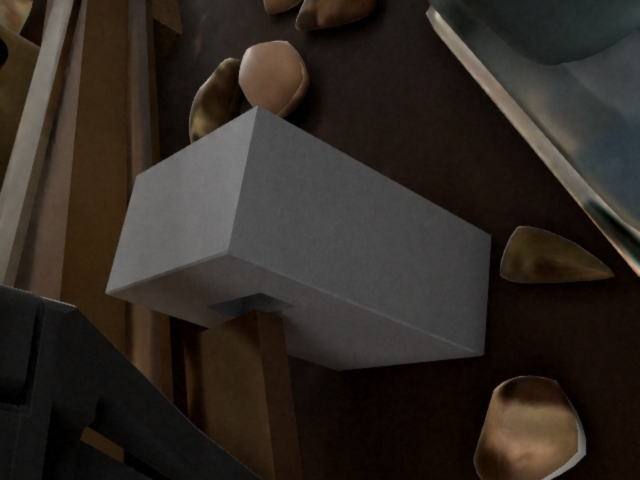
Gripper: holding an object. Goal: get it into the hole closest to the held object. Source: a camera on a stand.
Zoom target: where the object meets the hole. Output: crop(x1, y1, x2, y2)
crop(90, 210, 360, 480)
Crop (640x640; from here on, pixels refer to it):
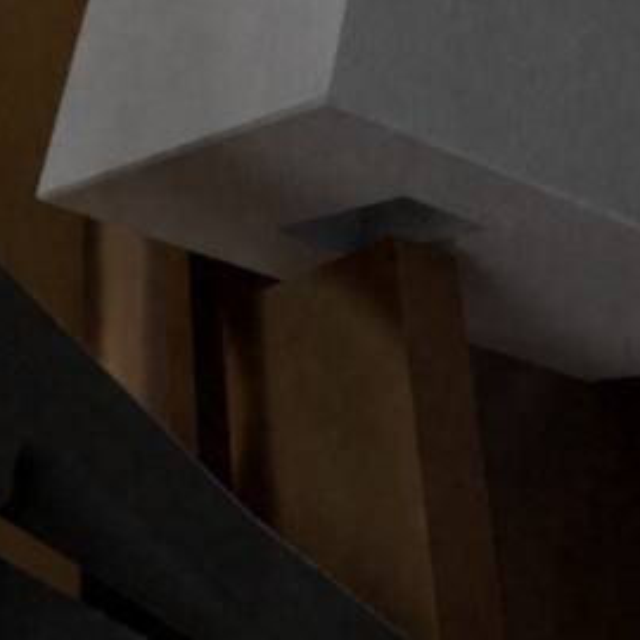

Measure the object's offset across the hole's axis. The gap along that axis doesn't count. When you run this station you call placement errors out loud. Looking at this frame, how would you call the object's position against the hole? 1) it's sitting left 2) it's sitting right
1

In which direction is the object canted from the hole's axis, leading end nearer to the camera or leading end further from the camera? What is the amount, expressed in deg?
Further, 7°

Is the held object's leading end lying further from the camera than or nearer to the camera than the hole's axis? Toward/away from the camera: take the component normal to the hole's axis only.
Further

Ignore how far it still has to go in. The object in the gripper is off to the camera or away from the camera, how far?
Away from the camera, 4.3 mm.

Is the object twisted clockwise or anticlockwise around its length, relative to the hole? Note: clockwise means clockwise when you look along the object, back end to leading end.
Clockwise

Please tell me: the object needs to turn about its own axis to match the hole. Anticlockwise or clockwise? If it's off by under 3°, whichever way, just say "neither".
Anticlockwise

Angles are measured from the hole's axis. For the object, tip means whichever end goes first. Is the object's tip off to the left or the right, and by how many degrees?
The left, 16°

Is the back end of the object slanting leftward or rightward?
It slants rightward.

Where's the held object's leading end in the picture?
[337, 282]

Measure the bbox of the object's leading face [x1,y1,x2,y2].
[221, 234, 455, 325]

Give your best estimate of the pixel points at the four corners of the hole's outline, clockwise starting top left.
[270, 229], [404, 195], [491, 228], [353, 258]

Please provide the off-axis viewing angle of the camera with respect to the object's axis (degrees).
69°

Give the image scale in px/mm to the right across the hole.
8.5

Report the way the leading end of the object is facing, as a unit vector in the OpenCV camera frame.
[-0.15, -0.88, 0.45]

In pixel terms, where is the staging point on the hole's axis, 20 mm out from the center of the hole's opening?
[345, 395]

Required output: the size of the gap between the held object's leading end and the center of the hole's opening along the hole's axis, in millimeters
6.1 mm

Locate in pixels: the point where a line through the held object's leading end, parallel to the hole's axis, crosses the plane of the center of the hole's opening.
[346, 233]
